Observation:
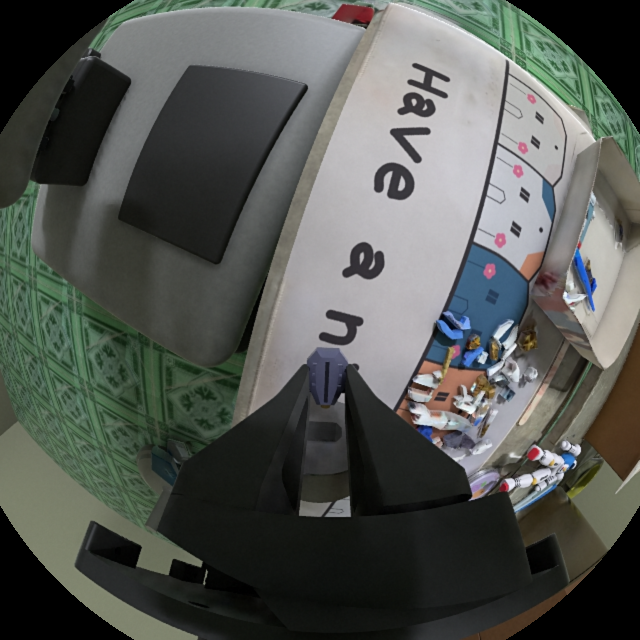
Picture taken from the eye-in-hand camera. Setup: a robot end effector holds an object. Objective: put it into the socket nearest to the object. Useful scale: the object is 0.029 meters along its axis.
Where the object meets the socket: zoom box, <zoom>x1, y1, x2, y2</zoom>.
<zoom>270, 310, 430, 470</zoom>
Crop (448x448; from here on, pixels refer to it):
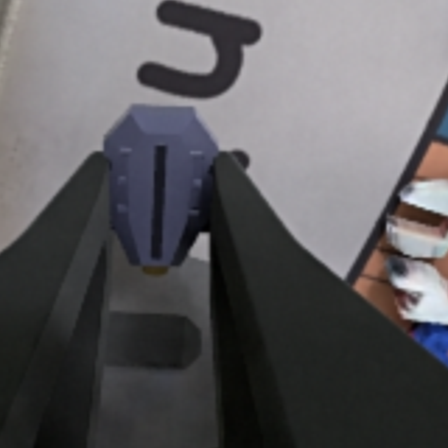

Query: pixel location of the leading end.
(155, 268)

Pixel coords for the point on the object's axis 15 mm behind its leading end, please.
(159, 189)

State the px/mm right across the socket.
5.4

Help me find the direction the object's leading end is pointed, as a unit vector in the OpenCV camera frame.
[-0.03, 0.97, 0.22]

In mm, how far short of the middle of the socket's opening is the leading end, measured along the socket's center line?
19 mm

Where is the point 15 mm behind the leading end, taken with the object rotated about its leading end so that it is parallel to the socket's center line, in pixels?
(158, 193)

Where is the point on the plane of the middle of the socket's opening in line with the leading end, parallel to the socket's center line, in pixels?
(151, 349)

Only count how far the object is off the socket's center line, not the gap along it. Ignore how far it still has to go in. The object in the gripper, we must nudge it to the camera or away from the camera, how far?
Away from the camera, 3 mm.

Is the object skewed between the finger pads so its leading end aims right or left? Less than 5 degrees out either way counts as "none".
none

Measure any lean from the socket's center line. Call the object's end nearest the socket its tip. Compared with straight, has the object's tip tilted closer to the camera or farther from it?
Closer to the camera.

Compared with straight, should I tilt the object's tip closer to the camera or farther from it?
Farther from the camera.
